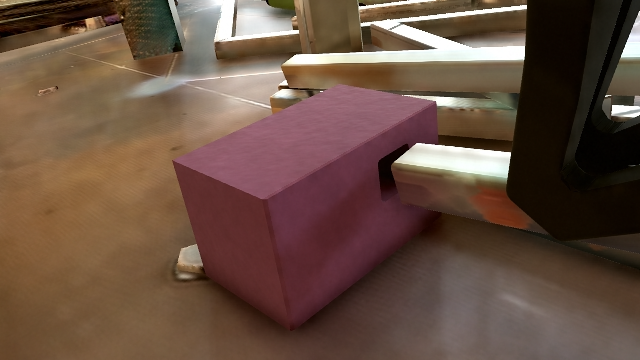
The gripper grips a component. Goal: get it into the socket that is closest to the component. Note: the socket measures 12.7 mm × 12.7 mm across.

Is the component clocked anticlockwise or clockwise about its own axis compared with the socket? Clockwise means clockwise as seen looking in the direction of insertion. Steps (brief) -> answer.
Across its leading end, its midline runs from (404, 153) to (416, 193)
Matched to the socket, that would run from (406, 151) to (414, 194)
So it's rolled about 7° anticlockwise
Answer: Anticlockwise

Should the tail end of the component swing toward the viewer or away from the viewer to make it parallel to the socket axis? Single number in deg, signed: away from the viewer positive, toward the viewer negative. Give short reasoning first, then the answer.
Leading end at (410, 173)
20 mm back along its center line: (479, 184)
If it were straight, that would be at (480, 194)
The difference has a component of 3.4 px toward the viewer
At about 2.06 px/mm, that's 3.4 / 2.06 = 1.7 mm
Its tail end leans asin(1.7 / 20) = 5° that way, so its leading end points away from the viewer
Answer: 5

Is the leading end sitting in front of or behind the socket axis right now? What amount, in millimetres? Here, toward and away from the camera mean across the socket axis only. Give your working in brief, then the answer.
Leading end at (410, 173), socket at (395, 172)
Gap along the axis ≈ 6.4 mm
Pushed straight in, it lands at (391, 167)
Its miss has a component of 5.5 px toward the viewer
Scale that way ≈ 2.24 px/mm
Offset = 5.5 / 2.24 = 2.5 mm
Answer: In front, 2.5 mm

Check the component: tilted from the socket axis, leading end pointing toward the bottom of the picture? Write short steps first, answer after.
Leading end at (410, 173)
20 mm back along its center line: (479, 184)
If it were straight, that would be at (480, 194)
The difference has a component of 9.3 px toward the top of the picture
At about 4.4 px/mm, that's 9.3 / 4.4 = 2.1 mm
Its tail end leans asin(2.1 / 20) = 6° that way, so its leading end points toward the bottom of the picture
Answer: Yes
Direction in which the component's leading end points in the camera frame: [-0.66, -0.13, 0.74]
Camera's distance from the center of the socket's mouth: 14.7 cm
